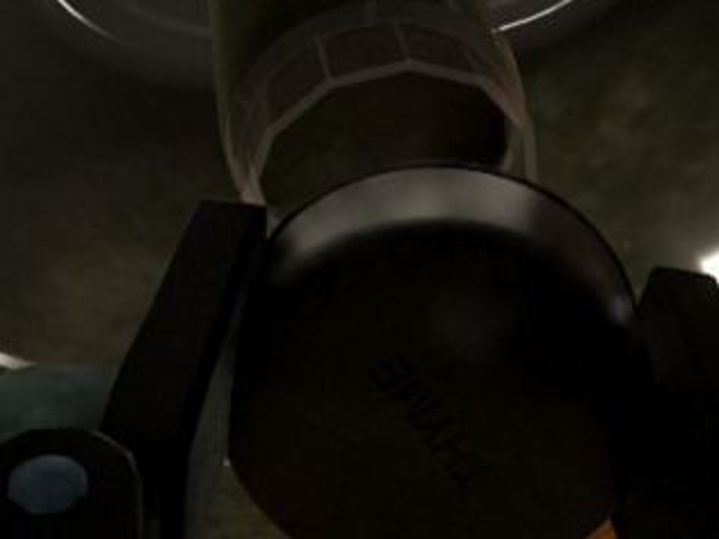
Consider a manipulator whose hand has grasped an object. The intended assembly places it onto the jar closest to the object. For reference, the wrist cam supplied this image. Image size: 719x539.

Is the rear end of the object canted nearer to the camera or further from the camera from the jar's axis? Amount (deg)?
19° nearer
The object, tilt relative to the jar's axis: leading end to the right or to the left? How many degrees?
9° right
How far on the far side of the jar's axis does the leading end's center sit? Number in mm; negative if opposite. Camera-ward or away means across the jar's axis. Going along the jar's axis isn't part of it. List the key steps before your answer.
Leading end at (435, 347), jar at (393, 193)
Gap along the axis ≈ 22.5 mm
Pushed straight on, it lands at (397, 219)
Its miss has a component of 27.0 px further from the camera
Scale that way ≈ 6.01 px/mm
Offset = 27.0 / 6.01 = 4.5 mm
=> +4.5
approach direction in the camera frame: [-0.18, -0.65, 0.73]
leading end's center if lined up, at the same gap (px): (431, 320)
